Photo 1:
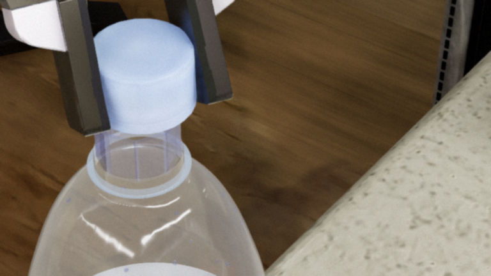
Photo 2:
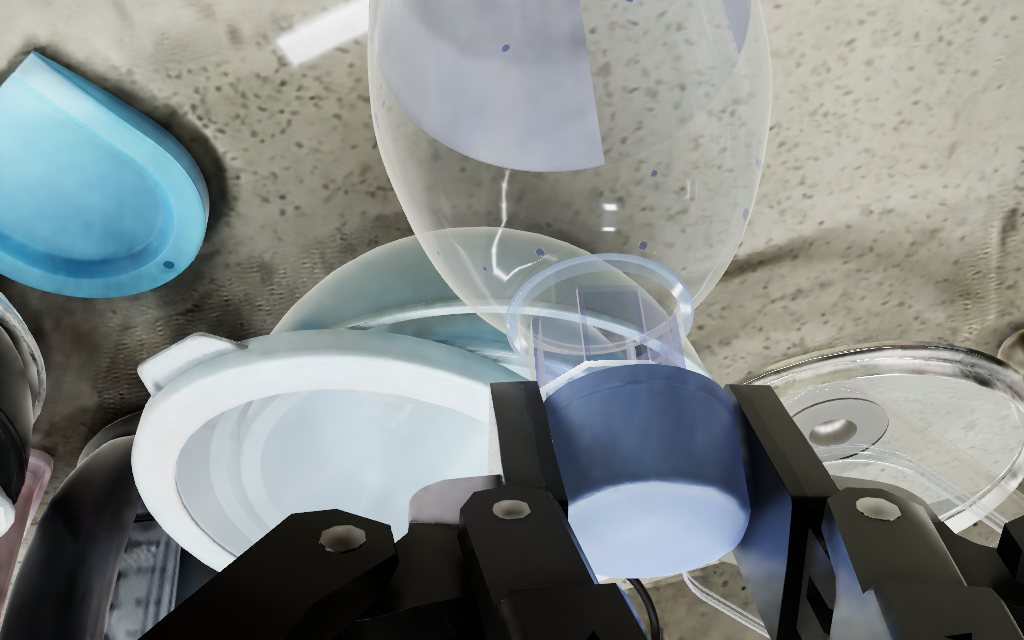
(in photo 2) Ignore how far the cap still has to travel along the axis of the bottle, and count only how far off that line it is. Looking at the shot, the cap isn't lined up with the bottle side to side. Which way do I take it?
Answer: Left
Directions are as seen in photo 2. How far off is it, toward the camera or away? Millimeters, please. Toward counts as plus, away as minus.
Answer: +1 mm
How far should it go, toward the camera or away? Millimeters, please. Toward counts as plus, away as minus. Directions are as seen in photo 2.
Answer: -1 mm
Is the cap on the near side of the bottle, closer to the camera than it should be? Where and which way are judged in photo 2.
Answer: Yes
